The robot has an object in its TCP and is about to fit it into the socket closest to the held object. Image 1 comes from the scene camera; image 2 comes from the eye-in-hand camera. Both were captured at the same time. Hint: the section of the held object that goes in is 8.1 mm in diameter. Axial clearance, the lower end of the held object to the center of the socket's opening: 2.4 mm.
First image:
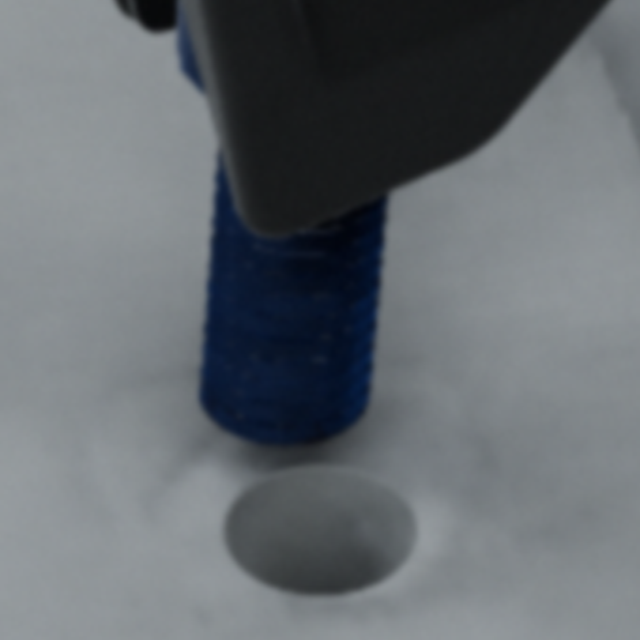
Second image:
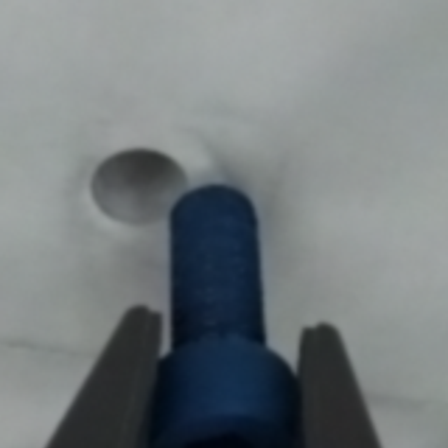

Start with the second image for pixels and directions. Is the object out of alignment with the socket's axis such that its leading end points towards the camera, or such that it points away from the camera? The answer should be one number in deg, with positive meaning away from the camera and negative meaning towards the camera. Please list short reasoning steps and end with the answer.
Leading end at (213, 217)
20 mm back along its center line: (220, 384)
If it were straight, that would be at (218, 371)
The difference has a component of 13.1 px away from the camera
At about 8.58 px/mm, that's 13.1 / 8.58 = 1.5 mm
Its rear end leans asin(1.5 / 20) = 4° that way, so its leading end points towards the camera
Answer: -4
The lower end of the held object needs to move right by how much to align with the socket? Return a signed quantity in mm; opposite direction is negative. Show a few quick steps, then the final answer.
Leading end at (213, 217), socket at (140, 189)
Gap along the axis ≈ 2.4 mm
Pushed straight in, it lands at (213, 201)
Its miss has a component of 72.8 px right
Scale that way ≈ 10.79 px/mm
Offset = 72.8 / 10.79 = 6.7 mm
Answer: -6.7
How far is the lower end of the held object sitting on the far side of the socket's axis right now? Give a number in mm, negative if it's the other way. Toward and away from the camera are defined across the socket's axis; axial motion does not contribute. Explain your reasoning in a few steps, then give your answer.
The second image: leading end at (213, 217), socket at (140, 189)
The first image: leading end at (284, 395), socket at (320, 528)
Let g be the gap along the axis, d the offset away from the second image's camera, and s the offset to the right in the second image
s ≈ 6.7 mm
In the second image it looks 2.4 mm out along the axis: 0.62 g + 0.78 d - 0.03 s = 2.4
In the first image it looks -1.7 mm across the axis (right is positive): 0.9 d - 0.44 s = -1.7
Solving: g = 2.5 mm, d = 1.4 mm
Answer: 1.4
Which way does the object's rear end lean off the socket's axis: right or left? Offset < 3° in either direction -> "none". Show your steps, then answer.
Leading end at (213, 217)
20 mm back along its center line: (220, 384)
If it were straight, that would be at (218, 371)
The difference has a component of 2.1 px right
At about 12.15 px/mm, that's 2.1 / 12.15 = 0.2 mm
Its rear end leans asin(0.2 / 20) = 1° that way, so its leading end points left
Answer: none
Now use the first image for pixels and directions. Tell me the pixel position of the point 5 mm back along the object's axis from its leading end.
(291, 313)
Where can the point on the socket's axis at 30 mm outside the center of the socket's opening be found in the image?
(322, 35)
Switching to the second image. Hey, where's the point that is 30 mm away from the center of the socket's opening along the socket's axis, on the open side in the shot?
(133, 429)
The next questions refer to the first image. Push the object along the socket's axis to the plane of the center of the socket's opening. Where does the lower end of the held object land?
(284, 433)
